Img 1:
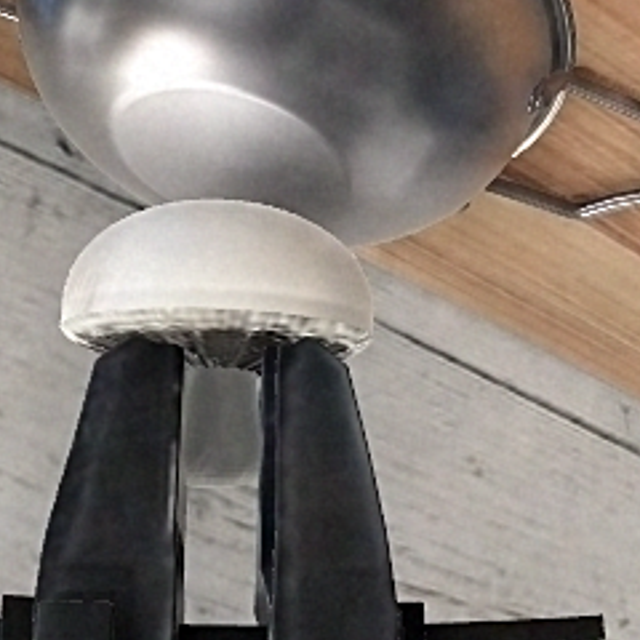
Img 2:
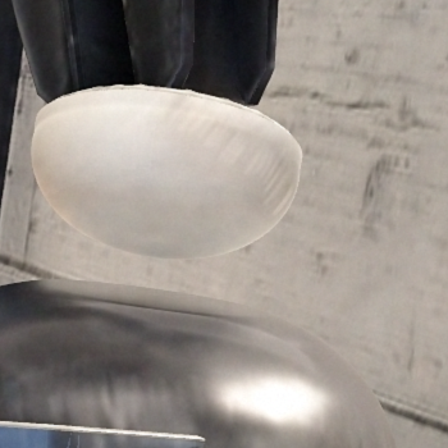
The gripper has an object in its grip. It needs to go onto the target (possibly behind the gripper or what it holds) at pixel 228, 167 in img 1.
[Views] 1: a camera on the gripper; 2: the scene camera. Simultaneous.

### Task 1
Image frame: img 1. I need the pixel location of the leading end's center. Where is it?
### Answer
(225, 215)
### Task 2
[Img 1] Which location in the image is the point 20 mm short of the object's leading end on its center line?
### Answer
(217, 348)
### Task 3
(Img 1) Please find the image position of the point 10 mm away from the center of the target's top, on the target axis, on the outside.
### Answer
(209, 222)
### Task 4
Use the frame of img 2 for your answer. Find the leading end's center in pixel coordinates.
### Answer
(151, 244)
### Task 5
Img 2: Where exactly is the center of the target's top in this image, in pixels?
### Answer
(153, 295)
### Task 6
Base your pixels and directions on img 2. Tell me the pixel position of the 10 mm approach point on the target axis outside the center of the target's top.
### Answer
(161, 235)
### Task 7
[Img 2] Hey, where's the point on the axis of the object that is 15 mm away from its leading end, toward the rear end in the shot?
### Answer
(165, 158)
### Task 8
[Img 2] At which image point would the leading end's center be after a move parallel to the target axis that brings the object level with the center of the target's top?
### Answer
(144, 293)
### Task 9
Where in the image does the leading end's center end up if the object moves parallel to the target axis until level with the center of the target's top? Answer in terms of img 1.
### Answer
(240, 170)
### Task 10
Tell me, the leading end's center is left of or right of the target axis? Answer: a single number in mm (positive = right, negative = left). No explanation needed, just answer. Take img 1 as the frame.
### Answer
1.8
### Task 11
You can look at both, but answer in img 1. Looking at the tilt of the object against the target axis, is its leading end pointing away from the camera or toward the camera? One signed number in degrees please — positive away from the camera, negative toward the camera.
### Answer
-12.4
